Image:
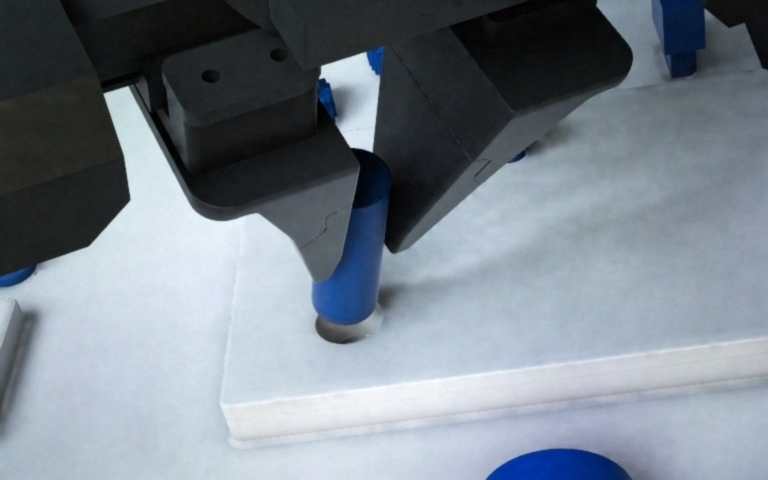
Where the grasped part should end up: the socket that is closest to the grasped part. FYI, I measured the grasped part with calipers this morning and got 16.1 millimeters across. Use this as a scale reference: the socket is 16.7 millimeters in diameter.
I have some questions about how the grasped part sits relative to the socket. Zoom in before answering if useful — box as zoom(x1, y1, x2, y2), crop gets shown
zoom(210, 160, 450, 400)
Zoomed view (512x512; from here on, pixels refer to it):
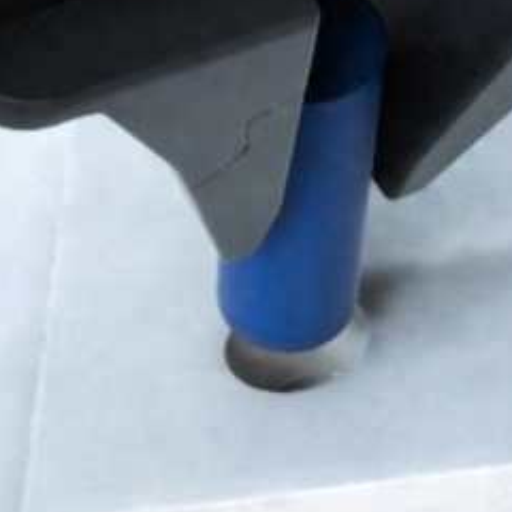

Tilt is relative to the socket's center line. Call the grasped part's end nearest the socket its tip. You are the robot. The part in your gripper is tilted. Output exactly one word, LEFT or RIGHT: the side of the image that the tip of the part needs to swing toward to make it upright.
RIGHT

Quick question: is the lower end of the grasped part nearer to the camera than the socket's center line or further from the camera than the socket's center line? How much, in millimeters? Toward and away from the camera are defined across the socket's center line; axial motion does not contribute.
0 mm

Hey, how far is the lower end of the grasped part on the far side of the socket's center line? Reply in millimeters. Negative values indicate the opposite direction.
0

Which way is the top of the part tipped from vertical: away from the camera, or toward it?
toward

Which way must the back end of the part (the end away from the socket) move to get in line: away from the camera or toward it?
Away from the camera
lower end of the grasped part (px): [286, 294]
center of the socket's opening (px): [296, 339]
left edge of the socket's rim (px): [225, 358]
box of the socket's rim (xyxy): [225, 289, 368, 391]
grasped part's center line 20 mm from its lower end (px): [293, 197]
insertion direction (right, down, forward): [0.18, 0.76, 0.63]
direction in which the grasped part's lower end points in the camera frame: [-0.06, 0.56, 0.83]

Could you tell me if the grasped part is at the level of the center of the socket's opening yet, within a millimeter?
no
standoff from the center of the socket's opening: 7 mm
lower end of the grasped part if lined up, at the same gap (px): [284, 293]
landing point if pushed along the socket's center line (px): [299, 339]
